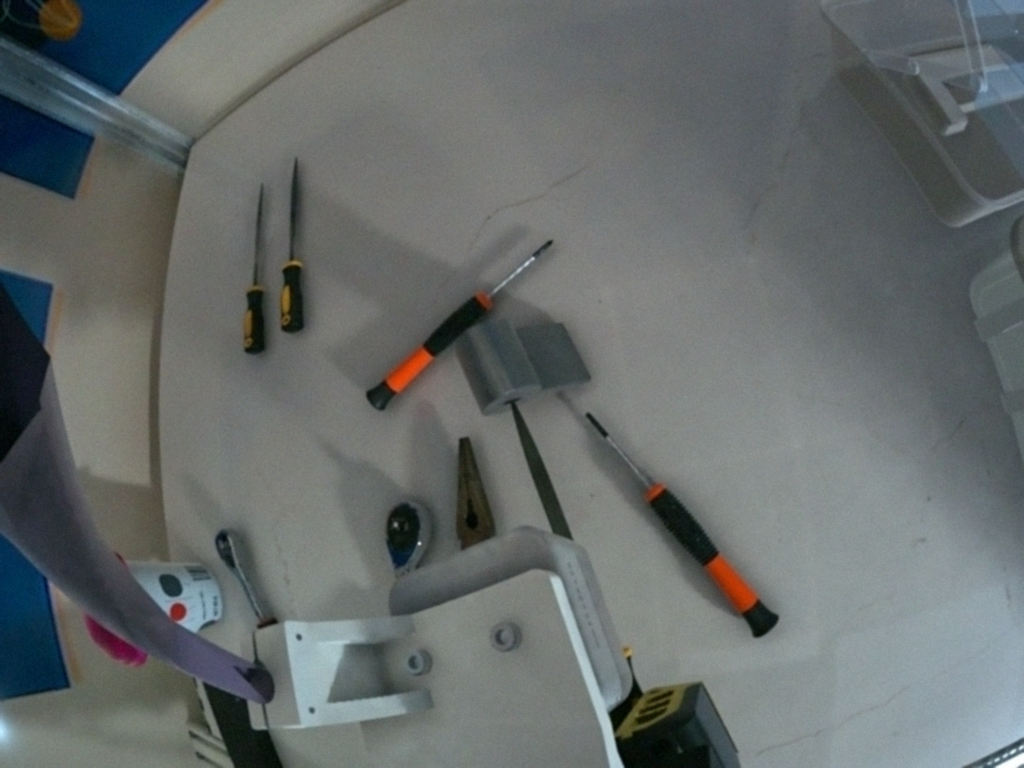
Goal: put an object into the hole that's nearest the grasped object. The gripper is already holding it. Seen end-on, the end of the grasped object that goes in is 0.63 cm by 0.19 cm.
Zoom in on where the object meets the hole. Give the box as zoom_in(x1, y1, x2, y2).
zoom_in(460, 370, 560, 470)
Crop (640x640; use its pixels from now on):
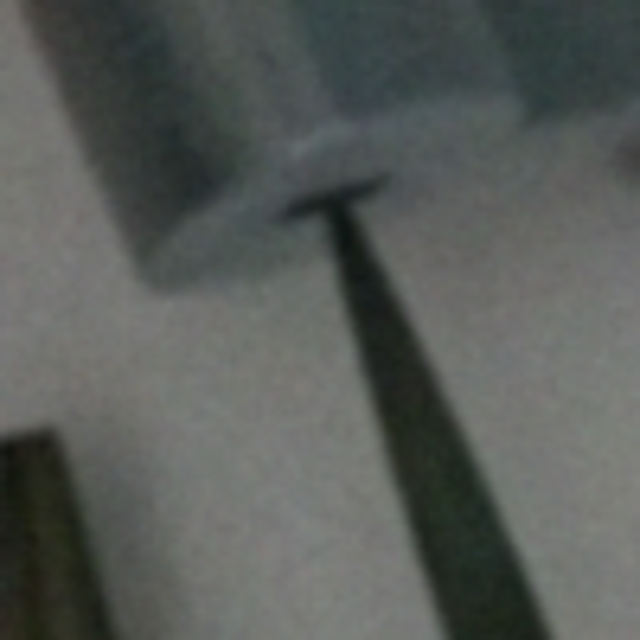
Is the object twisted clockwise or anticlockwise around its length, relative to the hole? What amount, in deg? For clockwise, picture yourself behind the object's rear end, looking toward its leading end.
Unclear from this view: somewhere between 29° clockwise and 5° anticlockwise. I'd look again from closer, or from another side.
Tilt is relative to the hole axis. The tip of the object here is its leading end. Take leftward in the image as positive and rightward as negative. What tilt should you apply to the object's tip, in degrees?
4°
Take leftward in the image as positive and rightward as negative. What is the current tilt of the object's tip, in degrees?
-4°
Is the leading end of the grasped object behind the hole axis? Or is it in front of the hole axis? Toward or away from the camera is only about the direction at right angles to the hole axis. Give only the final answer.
in front
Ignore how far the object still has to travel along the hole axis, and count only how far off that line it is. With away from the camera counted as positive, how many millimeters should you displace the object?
5.6 mm
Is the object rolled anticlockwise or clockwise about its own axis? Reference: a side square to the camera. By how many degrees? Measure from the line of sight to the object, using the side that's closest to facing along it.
Can't tell exactly from this view: probably between 49° clockwise and 16° clockwise. I'd look again from closer, or from another side.
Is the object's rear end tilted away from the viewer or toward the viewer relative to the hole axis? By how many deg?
toward, 9°
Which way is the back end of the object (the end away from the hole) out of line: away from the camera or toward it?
Toward it
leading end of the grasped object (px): (337, 210)
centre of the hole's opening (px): (333, 199)
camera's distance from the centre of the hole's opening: 21.8 cm
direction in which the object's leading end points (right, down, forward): [-0.32, -0.84, 0.43]
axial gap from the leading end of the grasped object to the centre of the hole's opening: 2.3 mm
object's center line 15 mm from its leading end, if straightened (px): (425, 402)
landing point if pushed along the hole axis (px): (324, 182)
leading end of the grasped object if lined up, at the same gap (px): (346, 227)
